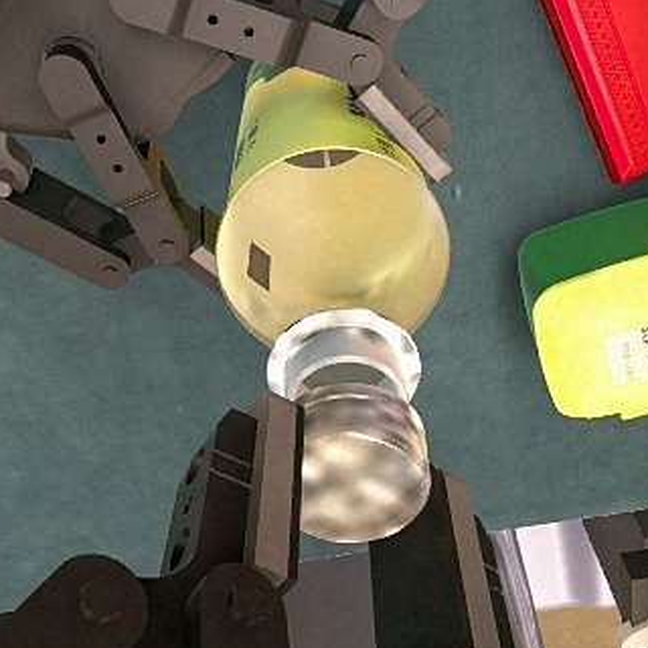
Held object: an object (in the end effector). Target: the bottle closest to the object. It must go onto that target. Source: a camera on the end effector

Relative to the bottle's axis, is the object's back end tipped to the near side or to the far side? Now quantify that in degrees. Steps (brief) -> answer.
If it were straight, the object would be seen about 42° from end-on
It's seen about 43° from end-on
Its back end leans 43 - 42 = 1° to the far side, so its leading end points to the near side
Answer: 1° to the far side

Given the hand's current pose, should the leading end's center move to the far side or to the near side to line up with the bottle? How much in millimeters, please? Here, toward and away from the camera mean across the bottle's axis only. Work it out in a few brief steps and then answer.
Leading end at (348, 441), bottle at (346, 407)
Gap along the axis ≈ 11.8 mm
Pushed straight on, it lands at (343, 401)
Its miss has a component of 6.9 px to the near side
Scale that way ≈ 3.96 px/mm
Offset = 6.9 / 3.96 = 1.7 mm
Answer: 1.7 mm to the far side

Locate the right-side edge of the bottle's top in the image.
(410, 402)

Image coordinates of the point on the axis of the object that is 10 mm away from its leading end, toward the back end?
(350, 481)

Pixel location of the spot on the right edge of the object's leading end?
(425, 436)

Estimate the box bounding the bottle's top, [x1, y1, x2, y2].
[283, 356, 409, 454]

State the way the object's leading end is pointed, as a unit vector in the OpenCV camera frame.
[0.04, -0.52, 0.85]
